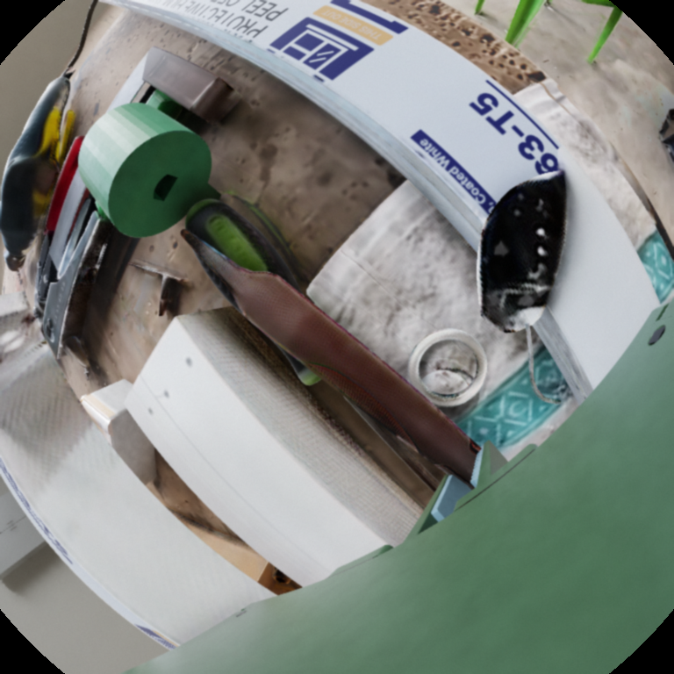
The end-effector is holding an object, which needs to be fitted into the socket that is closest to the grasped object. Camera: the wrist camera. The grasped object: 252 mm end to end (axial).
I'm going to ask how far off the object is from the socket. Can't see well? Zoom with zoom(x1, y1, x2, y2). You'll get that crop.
zoom(100, 150, 240, 290)
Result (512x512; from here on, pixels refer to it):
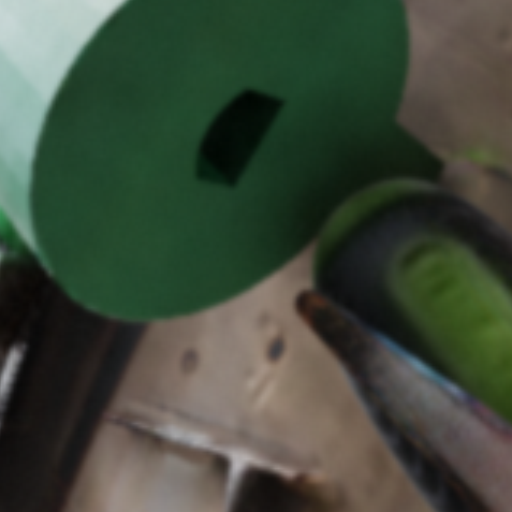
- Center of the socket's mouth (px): (233,137)
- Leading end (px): (302,298)
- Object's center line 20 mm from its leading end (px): (412,394)
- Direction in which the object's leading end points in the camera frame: [-0.76, -0.64, -0.08]
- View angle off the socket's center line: 43.6°
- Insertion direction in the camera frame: [-0.74, -0.67, 0.04]
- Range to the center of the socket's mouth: 15.7 cm
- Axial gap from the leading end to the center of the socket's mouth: 28.9 mm
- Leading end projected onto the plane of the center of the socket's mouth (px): (190,184)

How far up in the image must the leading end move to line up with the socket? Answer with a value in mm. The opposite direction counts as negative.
8.3

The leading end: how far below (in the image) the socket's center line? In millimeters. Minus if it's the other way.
8.3

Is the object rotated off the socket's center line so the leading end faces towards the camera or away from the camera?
Towards

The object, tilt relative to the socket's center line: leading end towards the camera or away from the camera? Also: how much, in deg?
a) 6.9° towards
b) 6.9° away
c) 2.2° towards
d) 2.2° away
a
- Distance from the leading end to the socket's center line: 8.3 mm
